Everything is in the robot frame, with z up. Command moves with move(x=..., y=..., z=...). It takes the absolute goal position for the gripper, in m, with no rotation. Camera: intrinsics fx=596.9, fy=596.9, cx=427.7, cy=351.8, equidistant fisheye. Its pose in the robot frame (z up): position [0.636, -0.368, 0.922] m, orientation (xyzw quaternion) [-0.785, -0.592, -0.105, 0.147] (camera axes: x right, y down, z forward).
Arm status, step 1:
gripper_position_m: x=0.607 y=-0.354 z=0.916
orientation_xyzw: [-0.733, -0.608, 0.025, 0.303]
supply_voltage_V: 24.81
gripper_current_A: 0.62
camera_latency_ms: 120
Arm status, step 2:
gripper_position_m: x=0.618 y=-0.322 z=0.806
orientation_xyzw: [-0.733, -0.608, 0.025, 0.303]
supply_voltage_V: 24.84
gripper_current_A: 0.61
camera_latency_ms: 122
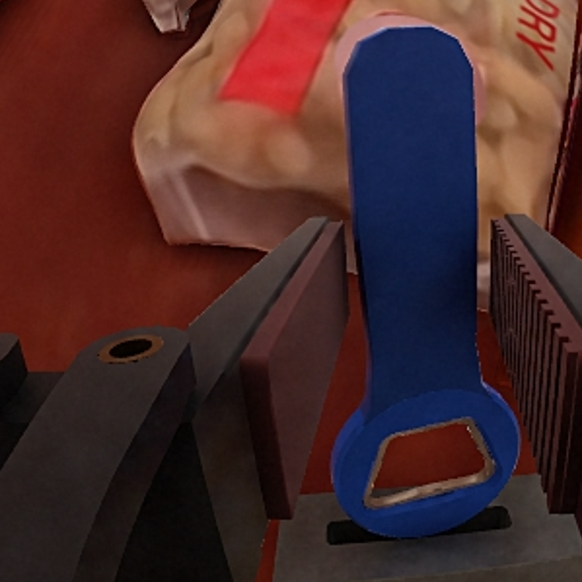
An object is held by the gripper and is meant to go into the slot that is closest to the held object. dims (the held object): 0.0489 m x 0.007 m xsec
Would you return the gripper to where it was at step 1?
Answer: move(x=0.607, y=-0.354, z=0.916)
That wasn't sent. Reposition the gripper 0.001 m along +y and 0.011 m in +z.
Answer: move(x=0.618, y=-0.321, z=0.817)
